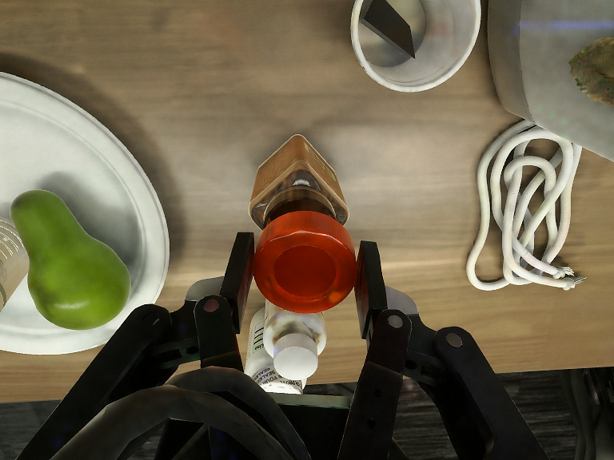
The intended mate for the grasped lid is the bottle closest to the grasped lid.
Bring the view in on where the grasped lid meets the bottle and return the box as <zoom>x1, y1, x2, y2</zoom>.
<zoom>220, 170, 370, 320</zoom>
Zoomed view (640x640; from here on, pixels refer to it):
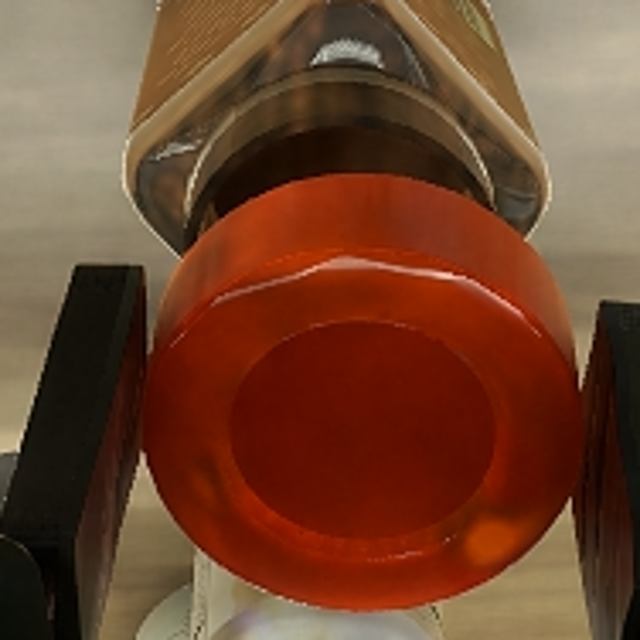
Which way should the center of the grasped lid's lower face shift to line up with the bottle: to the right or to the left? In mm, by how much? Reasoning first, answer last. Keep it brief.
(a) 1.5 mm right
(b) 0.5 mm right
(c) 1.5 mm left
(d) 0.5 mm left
Leading end at [364, 361], bottle at [344, 266]
Gap along the axis ≈ 19.6 mm
Pushed straight on, it lands at [357, 278]
Its miss has a component of 12.6 px to the right
Scale that way ≈ 8.66 px/mm
Offset = 12.6 / 8.66 = 1.5 mm
Final answer: c
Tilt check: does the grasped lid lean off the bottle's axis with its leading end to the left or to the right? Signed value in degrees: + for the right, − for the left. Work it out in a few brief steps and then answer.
Leading end at [364, 361]
10 mm back along its center line: [363, 414]
If it were straight, that would be at [368, 409]
The difference has a component of 5.5 px to the left
At about 9.99 px/mm, that's 5.5 / 9.99 = 0.6 mm
Its back end leans asin(0.6 / 10) = 3° that way, so its leading end points to the right
Final answer: 3
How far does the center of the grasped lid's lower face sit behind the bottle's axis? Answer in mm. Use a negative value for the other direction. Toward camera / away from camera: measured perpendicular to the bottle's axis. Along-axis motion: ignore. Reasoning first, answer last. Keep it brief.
Leading end at [364, 361], bottle at [344, 266]
Gap along the axis ≈ 19.6 mm
Pushed straight on, it lands at [357, 278]
Its miss has a component of 13.5 px away from the viewer
Scale that way ≈ 7.78 px/mm
Offset = 13.5 / 7.78 = 1.7 mm
Final answer: 1.7
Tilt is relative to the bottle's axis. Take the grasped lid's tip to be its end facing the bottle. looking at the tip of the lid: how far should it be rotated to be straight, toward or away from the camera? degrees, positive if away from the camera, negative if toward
+3°
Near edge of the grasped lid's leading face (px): [349, 170]
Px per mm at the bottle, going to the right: 8.7
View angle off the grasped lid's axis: 33°
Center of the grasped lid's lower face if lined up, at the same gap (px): [349, 347]
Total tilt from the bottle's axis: 5°
